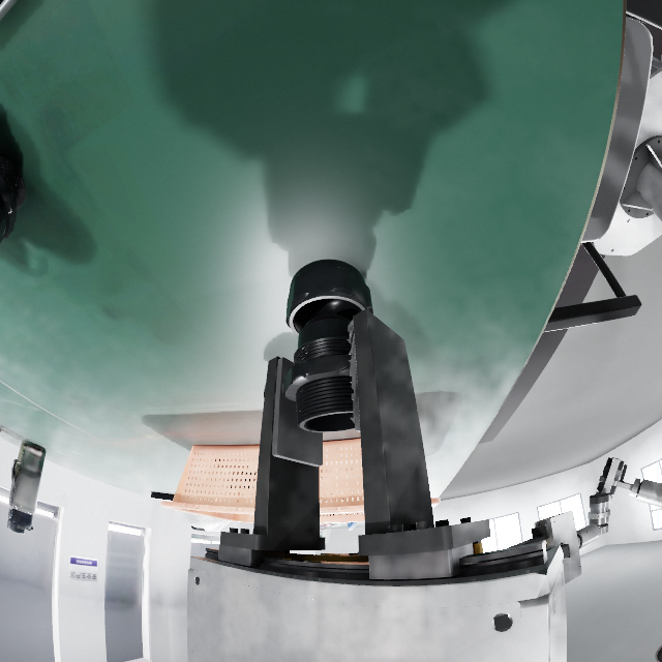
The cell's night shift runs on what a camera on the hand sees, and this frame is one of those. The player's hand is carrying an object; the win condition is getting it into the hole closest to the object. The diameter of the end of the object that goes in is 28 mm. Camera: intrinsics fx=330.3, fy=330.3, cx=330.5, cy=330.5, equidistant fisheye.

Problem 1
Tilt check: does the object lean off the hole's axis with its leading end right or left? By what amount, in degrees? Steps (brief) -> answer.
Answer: Leading end at [327, 326]
30 mm back along its center line: [334, 387]
If it were straight, that would be at [329, 385]
The difference has a component of 4.5 px right
At about 2.41 px/mm, that's 4.5 / 2.41 = 1.9 mm
Its rear end leans asin(1.9 / 30) = 4° that way, so its leading end points left
Answer: 4° left
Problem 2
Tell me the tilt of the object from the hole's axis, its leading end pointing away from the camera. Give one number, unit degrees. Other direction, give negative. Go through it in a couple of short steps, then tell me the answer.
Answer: Leading end at [327, 326]
30 mm back along its center line: [334, 387]
If it were straight, that would be at [329, 385]
The difference has a component of 2.6 px away from the camera
At about 1.06 px/mm, that's 2.6 / 1.06 = 2.5 mm
Its rear end leans asin(2.5 / 30) = 5° that way, so its leading end points towards the camera
Answer: -5
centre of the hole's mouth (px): [329, 322]
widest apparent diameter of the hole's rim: 71 px
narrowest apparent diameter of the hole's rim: 43 px
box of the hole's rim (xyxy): [293, 299, 364, 342]
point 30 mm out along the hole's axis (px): [331, 380]
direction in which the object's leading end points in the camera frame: [-0.10, -0.85, 0.51]
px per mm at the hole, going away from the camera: 1.3
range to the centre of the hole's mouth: 15.4 cm
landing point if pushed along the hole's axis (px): [327, 322]
